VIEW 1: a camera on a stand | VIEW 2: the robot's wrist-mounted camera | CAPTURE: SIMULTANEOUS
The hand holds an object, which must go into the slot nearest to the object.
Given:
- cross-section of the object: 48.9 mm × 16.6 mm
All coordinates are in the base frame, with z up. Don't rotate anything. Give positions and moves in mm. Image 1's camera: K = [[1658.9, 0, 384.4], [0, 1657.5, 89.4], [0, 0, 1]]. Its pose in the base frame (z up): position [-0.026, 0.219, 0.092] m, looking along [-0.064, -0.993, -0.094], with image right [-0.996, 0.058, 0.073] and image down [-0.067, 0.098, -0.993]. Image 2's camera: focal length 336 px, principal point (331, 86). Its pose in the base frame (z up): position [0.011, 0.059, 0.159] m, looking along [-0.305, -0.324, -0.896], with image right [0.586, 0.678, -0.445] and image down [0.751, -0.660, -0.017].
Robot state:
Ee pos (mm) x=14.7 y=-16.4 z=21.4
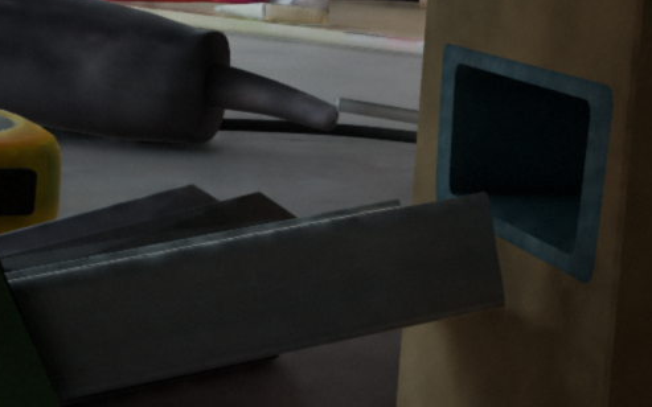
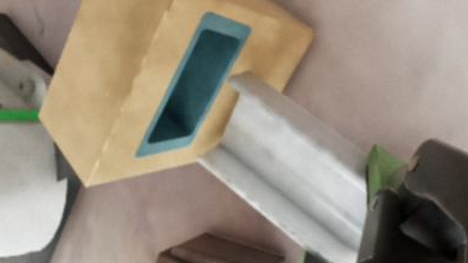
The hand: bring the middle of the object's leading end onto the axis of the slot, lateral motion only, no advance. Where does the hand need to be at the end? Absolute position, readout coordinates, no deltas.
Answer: x=12.2 y=-6.4 z=38.3
